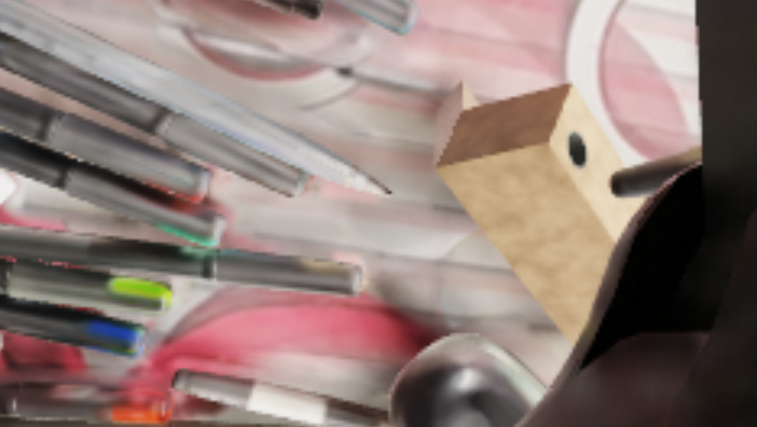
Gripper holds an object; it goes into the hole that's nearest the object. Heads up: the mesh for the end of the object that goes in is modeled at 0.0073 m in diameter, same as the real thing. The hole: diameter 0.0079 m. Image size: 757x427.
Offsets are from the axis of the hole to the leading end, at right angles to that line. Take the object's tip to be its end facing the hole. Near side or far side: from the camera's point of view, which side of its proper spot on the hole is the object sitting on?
Near side
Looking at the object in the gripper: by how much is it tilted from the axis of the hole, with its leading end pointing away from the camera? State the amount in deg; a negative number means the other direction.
20
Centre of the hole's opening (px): [577, 149]
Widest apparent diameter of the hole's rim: 35 px
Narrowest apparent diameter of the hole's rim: 17 px
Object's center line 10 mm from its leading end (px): [648, 178]
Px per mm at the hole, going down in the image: 4.4
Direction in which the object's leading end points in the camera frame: [-0.68, 0.12, 0.72]
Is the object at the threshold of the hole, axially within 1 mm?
No
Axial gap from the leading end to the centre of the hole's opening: 11.1 mm
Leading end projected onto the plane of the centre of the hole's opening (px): [574, 194]
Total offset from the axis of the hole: 11.1 mm
